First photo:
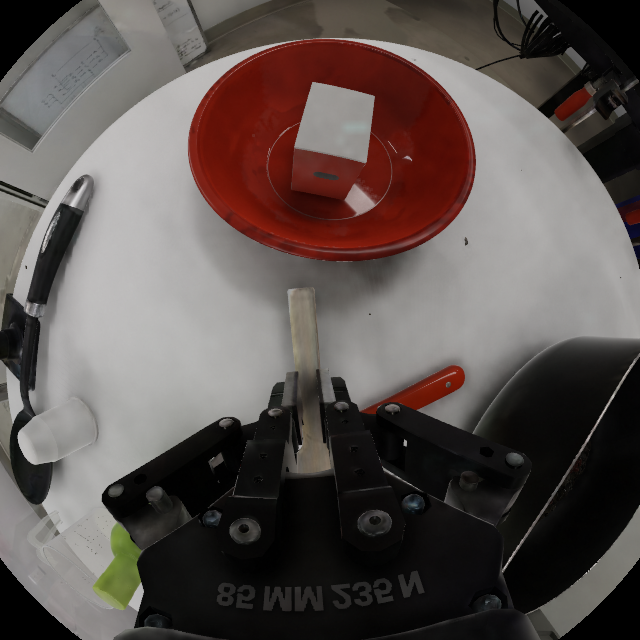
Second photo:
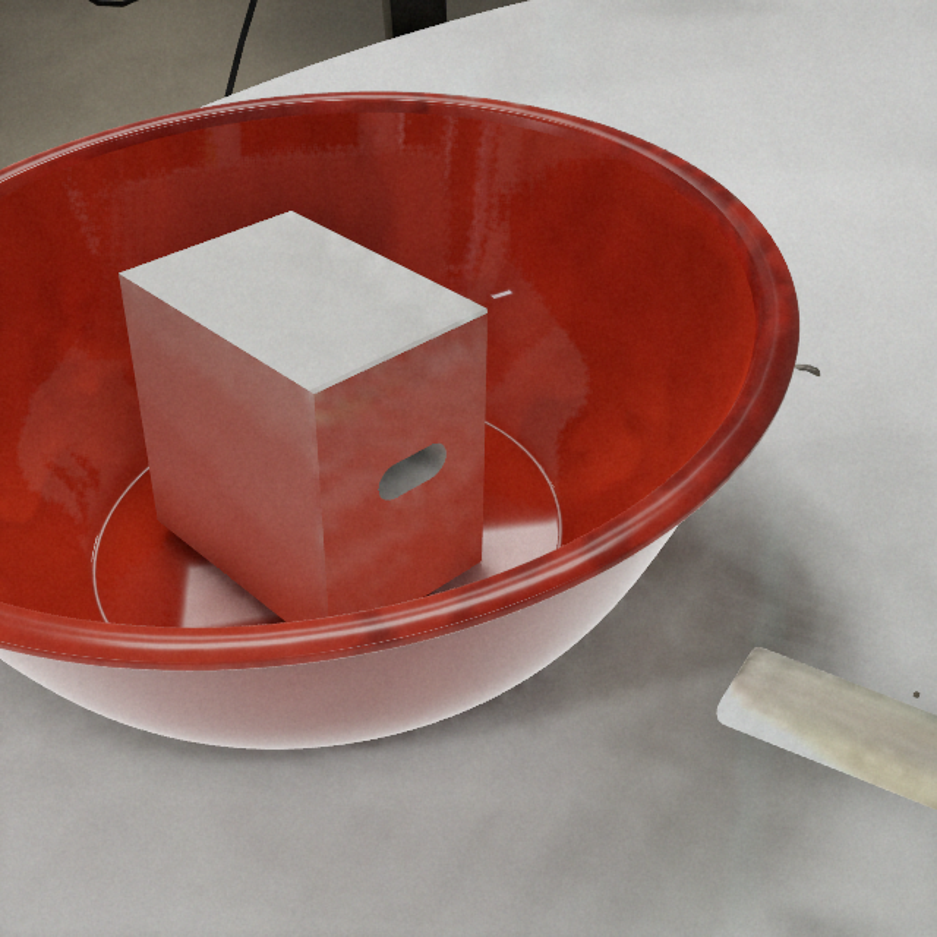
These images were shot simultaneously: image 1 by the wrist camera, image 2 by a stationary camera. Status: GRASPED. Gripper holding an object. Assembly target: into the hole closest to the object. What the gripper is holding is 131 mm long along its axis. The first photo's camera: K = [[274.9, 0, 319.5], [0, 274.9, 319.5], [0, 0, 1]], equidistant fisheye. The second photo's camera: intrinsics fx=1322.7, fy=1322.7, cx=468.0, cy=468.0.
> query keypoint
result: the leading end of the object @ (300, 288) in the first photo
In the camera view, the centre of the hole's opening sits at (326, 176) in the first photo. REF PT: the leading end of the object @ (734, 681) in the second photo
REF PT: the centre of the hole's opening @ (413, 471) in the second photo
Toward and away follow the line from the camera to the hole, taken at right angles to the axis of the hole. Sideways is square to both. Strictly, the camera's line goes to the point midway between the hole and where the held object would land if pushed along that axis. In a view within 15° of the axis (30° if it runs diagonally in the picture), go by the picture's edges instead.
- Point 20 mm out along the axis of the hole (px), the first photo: (320, 207)

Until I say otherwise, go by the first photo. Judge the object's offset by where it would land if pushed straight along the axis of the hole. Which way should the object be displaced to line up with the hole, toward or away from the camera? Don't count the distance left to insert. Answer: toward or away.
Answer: away
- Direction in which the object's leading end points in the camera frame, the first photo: [-0.09, -1.00, -0.04]

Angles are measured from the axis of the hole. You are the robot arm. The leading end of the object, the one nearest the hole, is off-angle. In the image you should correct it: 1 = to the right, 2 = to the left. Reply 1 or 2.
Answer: 1

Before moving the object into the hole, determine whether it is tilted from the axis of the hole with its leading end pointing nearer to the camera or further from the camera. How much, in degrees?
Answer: 0 degrees
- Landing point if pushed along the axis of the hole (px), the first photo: (321, 173)
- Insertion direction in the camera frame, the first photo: [0.16, -0.99, -0.02]
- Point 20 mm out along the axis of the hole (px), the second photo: (500, 526)
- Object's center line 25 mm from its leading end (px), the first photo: (305, 336)

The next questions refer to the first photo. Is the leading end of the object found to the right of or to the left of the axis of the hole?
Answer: Left
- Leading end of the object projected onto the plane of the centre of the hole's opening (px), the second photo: (400, 470)
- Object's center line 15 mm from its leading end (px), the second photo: (845, 725)

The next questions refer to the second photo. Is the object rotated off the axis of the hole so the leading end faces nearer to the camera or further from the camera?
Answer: Nearer

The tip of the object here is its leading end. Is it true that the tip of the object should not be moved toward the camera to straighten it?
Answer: Yes
